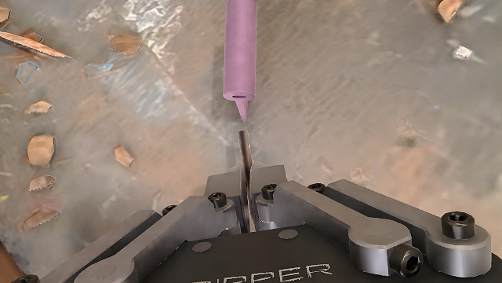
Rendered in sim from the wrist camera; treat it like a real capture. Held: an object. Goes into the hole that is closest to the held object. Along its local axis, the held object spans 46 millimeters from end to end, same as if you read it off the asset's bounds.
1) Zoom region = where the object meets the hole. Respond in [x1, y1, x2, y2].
[180, 90, 310, 220]
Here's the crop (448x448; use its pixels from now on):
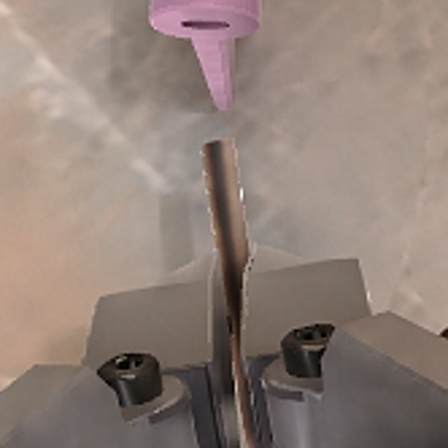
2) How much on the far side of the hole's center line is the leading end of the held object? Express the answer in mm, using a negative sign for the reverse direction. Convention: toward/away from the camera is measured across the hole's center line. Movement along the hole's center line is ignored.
7.8
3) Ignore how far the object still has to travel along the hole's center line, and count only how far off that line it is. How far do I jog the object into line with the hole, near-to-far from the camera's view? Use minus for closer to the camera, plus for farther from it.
-7.8 mm
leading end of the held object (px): [217, 141]
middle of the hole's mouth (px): [205, 24]
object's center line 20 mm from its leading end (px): [240, 287]
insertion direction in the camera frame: [0.02, -0.98, 0.18]
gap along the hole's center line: 13.9 mm
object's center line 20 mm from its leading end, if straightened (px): [213, 289]
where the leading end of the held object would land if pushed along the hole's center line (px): [219, 41]
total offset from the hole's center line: 8.1 mm
